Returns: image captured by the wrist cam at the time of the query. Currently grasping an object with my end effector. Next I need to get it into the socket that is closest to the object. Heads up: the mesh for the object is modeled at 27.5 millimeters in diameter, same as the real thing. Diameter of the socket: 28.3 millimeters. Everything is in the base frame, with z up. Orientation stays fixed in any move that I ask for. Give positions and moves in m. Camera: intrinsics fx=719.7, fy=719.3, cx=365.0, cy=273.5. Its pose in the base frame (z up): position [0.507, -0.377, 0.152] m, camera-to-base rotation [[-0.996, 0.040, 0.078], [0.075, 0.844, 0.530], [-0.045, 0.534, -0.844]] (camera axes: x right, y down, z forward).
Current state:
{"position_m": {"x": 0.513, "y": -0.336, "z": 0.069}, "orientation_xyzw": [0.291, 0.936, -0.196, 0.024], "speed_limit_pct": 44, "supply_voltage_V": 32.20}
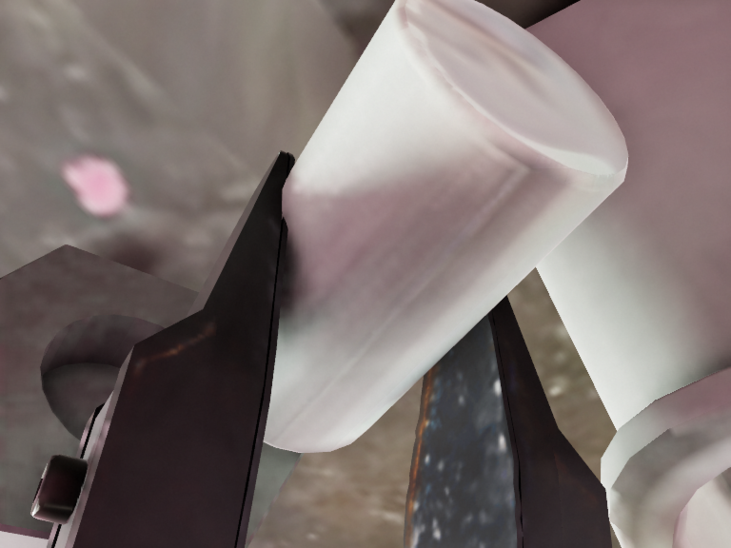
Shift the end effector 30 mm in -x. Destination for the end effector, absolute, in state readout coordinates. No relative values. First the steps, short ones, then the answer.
Now at {"x": 0.513, "y": -0.336, "z": 0.069}
Move by {"x": -0.030, "y": 0.000, "z": 0.000}
x: 0.513 - 0.030 = 0.483
y: -0.336 + 0.000 = -0.336
z: 0.069 + 0.000 = 0.069
Answer: {"x": 0.483, "y": -0.336, "z": 0.069}

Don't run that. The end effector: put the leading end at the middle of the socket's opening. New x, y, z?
{"x": 0.536, "y": -0.331, "z": 0.066}
